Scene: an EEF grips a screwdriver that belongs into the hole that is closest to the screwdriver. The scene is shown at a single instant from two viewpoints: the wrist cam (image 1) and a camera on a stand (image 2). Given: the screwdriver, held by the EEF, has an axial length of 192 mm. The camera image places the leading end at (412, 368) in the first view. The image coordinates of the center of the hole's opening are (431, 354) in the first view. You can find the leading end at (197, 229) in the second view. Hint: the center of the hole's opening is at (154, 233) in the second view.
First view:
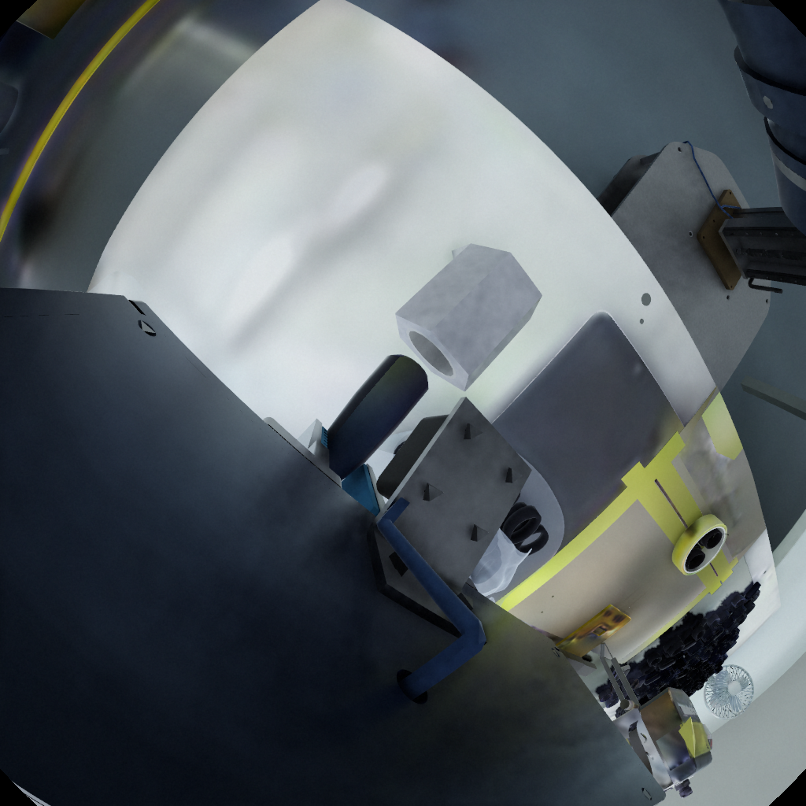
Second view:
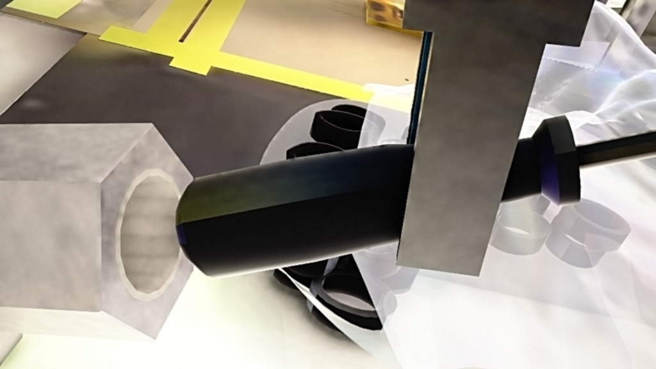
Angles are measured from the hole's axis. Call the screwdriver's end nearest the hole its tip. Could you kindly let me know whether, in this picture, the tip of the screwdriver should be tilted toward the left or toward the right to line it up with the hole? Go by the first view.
The tip should be tilted toward the right.
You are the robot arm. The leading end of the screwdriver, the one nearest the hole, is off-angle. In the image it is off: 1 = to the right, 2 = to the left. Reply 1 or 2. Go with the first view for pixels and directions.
2
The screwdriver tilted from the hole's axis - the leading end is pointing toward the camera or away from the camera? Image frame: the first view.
Away
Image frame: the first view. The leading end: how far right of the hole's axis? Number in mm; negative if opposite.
-1.7
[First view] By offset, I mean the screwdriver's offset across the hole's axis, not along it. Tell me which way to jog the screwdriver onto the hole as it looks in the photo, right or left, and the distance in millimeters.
Right, 1.7 millimeters
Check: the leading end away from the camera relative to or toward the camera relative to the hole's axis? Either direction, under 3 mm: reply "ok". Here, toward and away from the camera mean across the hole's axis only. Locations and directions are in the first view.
Toward
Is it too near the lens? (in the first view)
Yes
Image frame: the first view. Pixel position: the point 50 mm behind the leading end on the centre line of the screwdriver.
(351, 443)
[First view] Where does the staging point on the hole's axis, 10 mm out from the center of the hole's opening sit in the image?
(418, 367)
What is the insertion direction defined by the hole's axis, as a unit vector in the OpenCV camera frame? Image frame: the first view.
[0.69, -0.72, 0.13]
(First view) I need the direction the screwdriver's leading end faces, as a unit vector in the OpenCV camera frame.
[0.59, -0.73, 0.34]
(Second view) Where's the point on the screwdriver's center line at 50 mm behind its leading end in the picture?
(388, 192)
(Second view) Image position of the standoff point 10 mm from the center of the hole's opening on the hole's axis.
(189, 234)
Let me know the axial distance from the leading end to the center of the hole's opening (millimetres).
13.9 mm
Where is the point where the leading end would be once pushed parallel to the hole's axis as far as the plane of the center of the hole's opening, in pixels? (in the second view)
(146, 227)
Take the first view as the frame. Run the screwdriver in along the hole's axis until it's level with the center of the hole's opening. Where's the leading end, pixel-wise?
(430, 350)
